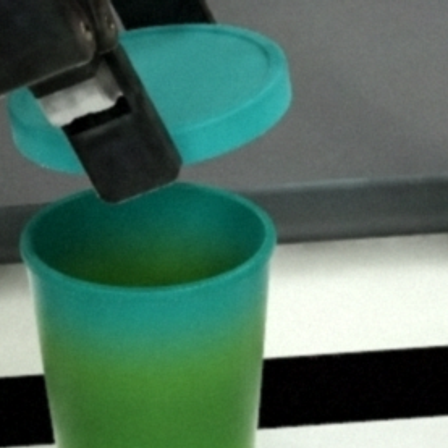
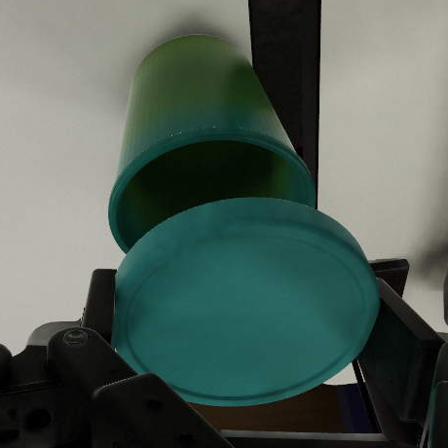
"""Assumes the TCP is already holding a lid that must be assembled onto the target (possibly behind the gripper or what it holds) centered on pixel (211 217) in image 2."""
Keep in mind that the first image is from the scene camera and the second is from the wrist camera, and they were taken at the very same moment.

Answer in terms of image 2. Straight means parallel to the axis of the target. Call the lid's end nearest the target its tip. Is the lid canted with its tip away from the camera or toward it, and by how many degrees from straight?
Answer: Tip away from the camera, 8°
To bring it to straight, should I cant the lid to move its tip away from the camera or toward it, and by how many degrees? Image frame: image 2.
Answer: Tip toward the camera, 8°
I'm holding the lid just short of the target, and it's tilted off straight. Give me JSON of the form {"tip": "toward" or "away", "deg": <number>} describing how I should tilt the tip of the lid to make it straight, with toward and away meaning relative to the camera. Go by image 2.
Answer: {"tip": "toward", "deg": 8}
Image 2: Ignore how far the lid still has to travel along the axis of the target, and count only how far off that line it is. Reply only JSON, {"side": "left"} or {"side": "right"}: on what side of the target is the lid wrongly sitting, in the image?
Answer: {"side": "right"}
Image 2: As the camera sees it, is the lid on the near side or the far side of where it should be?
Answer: the far side
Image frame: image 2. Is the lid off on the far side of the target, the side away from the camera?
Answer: Yes
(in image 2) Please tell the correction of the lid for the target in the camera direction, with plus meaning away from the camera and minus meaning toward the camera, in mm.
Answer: -2.6 mm
